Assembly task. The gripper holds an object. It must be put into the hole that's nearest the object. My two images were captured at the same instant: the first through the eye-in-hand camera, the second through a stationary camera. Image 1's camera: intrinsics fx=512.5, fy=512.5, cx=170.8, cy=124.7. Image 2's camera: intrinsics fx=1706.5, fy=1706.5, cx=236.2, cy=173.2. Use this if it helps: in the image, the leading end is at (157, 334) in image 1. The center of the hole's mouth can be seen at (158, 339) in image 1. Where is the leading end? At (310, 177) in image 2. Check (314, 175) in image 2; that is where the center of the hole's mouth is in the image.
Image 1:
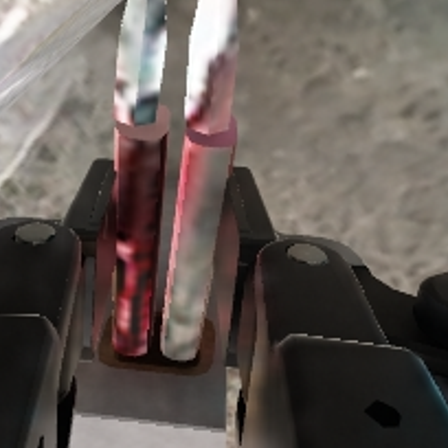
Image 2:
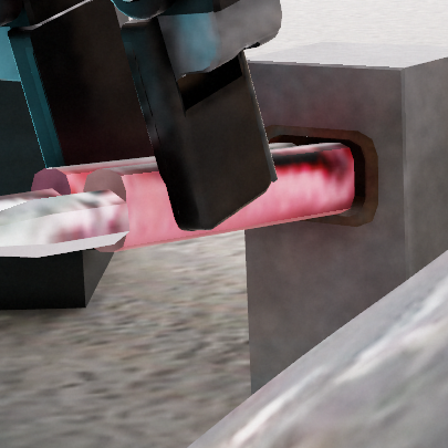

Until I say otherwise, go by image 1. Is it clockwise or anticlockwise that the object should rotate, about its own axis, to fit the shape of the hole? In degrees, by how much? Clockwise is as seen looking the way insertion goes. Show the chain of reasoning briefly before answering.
Across its leading end, its midline runs from (114, 330) to (199, 337)
Matched to the hole, that would run from (115, 328) to (199, 340)
So it's rolled about 4° anticlockwise
So: clockwise, 4°
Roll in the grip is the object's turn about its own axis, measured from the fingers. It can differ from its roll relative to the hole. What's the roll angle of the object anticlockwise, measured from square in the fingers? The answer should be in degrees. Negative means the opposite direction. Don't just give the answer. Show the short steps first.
Across its leading end, its midline runs from (114, 330) to (199, 337)
Square in the fingers, that would run from (114, 330) to (199, 338)
So it's rolled about 0°
So: 0
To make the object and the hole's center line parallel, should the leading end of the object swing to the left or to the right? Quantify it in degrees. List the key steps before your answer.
Leading end at (157, 334)
50 mm back along its center line: (172, 179)
If it were straight, that would be at (158, 166)
The difference has a component of 13.9 px to the right
At about 4.81 px/mm, that's 13.9 / 4.81 = 2.9 mm
Its rear end leans asin(2.9 / 50) = 3° that way, so its leading end points to the left
So: right, 3°
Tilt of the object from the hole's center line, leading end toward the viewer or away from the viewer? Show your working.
Leading end at (157, 334)
50 mm back along its center line: (172, 179)
If it were straight, that would be at (158, 166)
The difference has a component of 11.8 px toward the viewer
At about 2.54 px/mm, that's 11.8 / 2.54 = 4.6 mm
Its rear end leans asin(4.6 / 50) = 5° that way, so its leading end points away from the viewer
So: away
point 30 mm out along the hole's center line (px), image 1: (159, 247)
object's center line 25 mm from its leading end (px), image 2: (227, 189)
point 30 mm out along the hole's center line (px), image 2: (223, 204)
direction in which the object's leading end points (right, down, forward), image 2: [0.64, -0.09, 0.76]
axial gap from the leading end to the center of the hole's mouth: 1.9 mm
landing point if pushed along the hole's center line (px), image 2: (315, 175)
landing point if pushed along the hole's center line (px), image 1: (156, 339)
